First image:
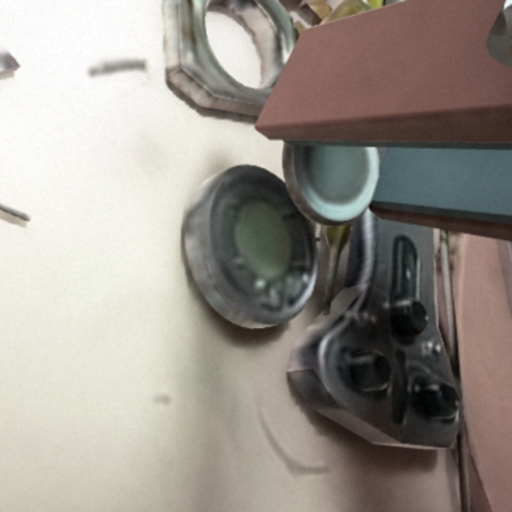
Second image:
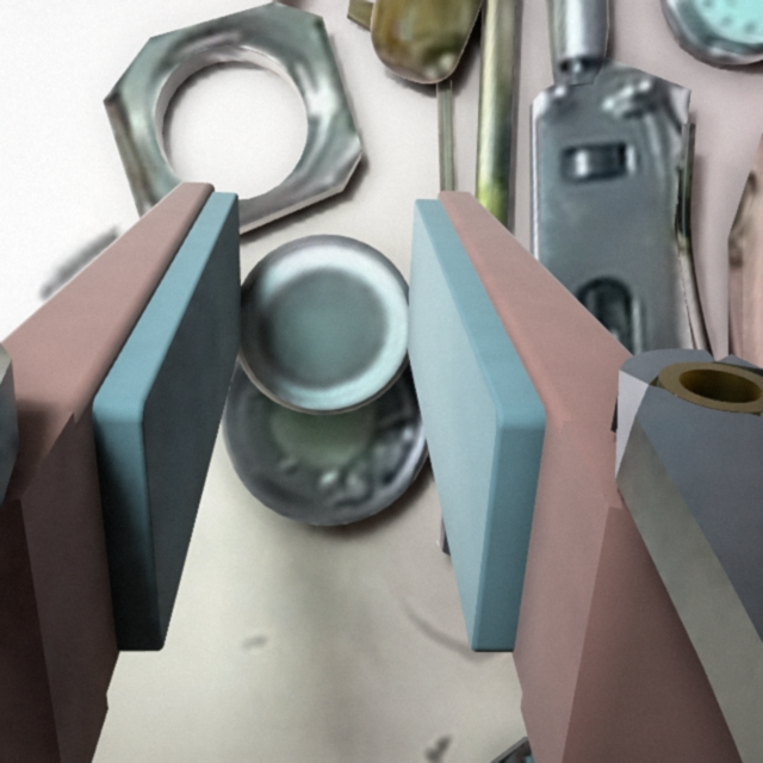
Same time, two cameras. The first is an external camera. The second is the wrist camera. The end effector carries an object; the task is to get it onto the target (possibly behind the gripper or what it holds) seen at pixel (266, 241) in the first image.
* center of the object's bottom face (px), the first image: x=326, y=164
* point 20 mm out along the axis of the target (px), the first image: x=349, y=214
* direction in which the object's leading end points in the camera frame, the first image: [-0.47, 0.01, 0.88]
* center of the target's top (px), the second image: x=327, y=415
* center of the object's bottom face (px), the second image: x=325, y=324
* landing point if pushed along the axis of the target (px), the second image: x=325, y=329
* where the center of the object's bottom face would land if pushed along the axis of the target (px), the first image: x=273, y=186
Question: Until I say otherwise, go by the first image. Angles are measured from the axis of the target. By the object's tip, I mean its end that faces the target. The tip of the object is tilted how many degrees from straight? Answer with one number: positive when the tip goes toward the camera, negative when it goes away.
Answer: -8°
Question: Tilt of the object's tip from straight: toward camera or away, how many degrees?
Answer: Away, 8°
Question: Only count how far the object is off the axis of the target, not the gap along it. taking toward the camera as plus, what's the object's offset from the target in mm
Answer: -8.2 mm
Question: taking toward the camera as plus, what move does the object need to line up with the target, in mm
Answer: +8.2 mm
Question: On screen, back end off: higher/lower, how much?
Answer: Lower, 10°
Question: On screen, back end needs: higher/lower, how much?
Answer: Higher, 10°
